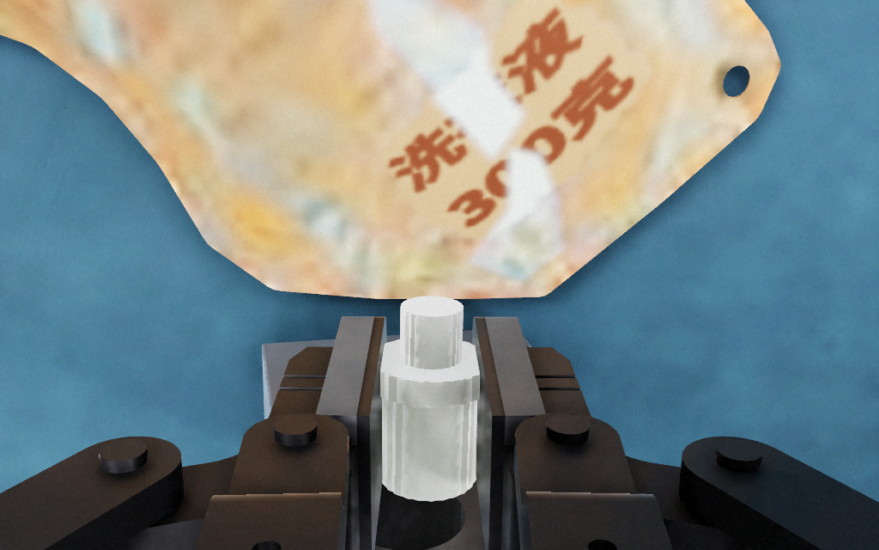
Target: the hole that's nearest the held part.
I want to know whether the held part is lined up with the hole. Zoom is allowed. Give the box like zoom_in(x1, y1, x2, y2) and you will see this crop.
zoom_in(280, 220, 610, 550)
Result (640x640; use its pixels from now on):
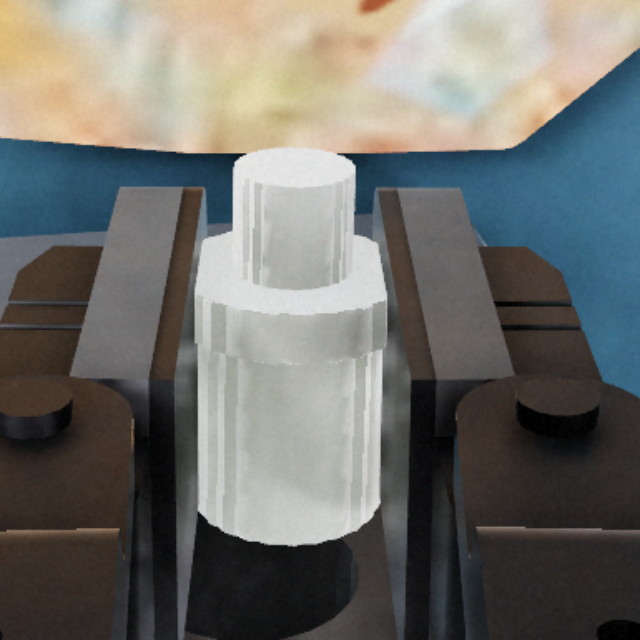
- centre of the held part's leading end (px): (286, 502)
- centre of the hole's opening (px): (246, 570)
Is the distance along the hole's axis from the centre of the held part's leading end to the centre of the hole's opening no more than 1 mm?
no
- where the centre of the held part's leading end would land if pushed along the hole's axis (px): (282, 609)
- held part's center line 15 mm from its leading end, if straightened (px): (292, 334)
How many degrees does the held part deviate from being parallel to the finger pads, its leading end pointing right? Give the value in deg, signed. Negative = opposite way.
-1
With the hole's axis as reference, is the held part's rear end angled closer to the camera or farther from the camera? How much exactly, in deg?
5° farther
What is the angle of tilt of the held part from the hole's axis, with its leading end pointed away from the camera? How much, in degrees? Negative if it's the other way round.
-5
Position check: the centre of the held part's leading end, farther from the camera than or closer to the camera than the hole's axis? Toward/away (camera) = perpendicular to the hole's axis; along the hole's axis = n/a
closer
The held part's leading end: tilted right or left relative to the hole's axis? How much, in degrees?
0°
